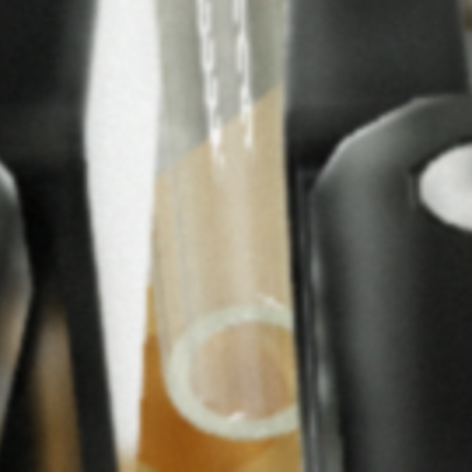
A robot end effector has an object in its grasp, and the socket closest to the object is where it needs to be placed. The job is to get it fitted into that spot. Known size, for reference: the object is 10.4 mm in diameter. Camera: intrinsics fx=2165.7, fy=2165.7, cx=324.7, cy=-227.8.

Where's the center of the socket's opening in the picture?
[196, 398]
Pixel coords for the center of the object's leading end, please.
[251, 371]
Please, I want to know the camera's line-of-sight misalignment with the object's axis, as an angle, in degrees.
40°
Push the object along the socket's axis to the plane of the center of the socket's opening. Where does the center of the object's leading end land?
[250, 396]
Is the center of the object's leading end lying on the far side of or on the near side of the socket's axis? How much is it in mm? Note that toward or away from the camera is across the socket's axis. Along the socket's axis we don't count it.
Far side, 0.2 mm
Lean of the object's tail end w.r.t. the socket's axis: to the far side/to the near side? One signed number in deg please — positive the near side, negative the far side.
0
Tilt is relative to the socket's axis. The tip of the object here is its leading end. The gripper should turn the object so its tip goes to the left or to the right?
So the tip goes to the left.
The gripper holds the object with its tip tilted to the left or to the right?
The tip is tilted to the right.
